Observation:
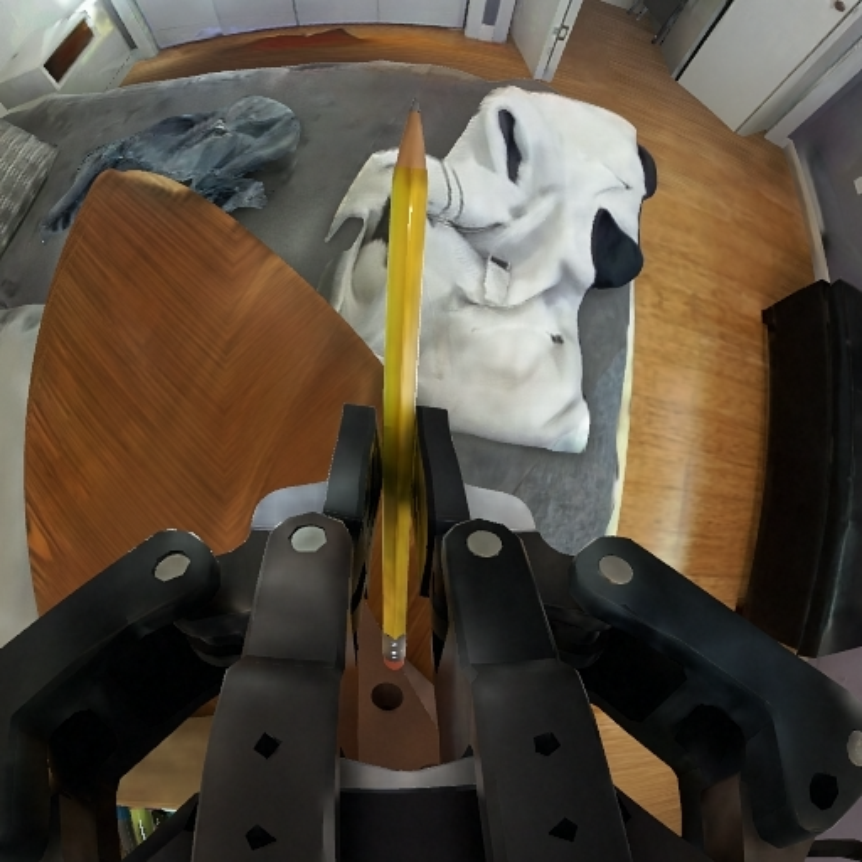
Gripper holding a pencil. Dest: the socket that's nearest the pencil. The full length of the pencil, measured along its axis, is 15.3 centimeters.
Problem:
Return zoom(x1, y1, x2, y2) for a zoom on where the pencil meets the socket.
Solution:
zoom(290, 600, 460, 770)
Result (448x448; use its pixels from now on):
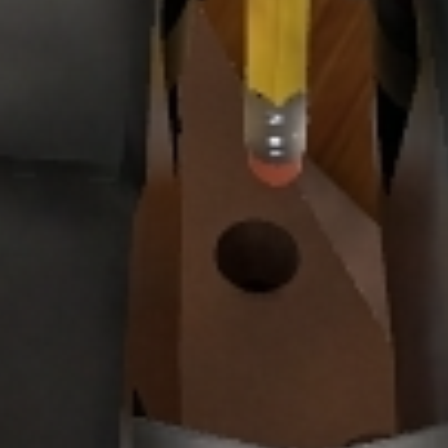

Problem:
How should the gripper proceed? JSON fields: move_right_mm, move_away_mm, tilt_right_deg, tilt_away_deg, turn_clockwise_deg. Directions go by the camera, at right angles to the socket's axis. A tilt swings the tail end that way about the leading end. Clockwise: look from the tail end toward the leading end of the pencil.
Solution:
{"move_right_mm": -2.2, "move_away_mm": 5.9, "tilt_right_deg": 0, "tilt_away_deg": 1, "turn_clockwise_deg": 0}
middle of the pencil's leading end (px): [274, 165]
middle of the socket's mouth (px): [257, 255]
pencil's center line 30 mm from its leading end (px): [277, 12]
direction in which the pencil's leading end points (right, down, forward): [-0.07, 0.90, 0.43]
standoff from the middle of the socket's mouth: 33.6 mm
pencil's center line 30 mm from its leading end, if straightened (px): [279, 11]
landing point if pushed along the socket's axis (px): [271, 288]
